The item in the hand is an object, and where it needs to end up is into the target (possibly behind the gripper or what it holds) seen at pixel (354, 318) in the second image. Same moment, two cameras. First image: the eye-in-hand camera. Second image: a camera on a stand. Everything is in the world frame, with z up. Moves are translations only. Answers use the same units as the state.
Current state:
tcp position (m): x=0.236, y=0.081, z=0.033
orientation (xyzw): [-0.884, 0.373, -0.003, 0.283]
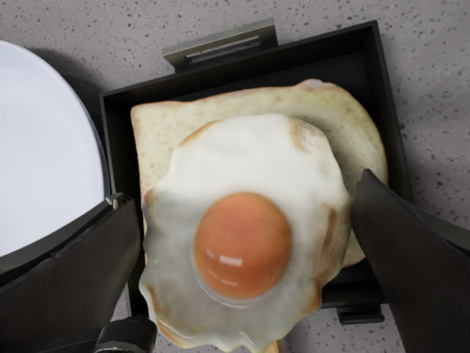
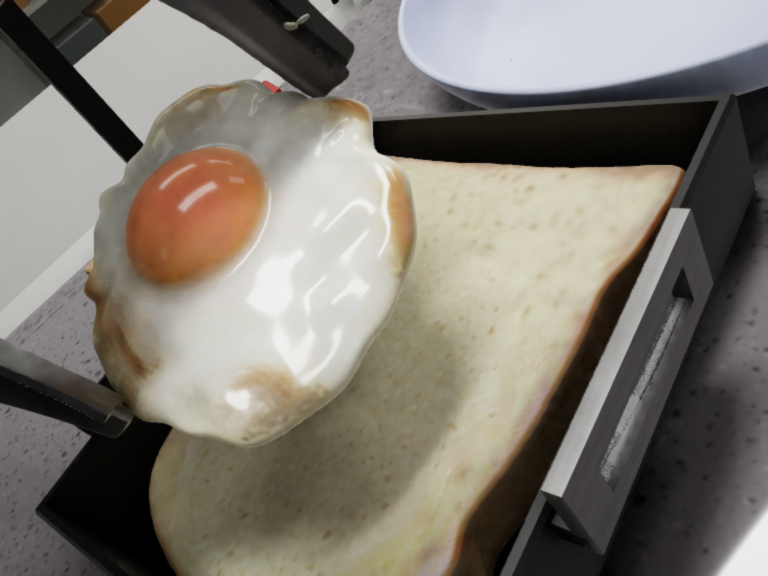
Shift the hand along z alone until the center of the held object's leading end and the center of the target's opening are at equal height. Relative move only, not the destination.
x=0.000, y=0.000, z=-0.028
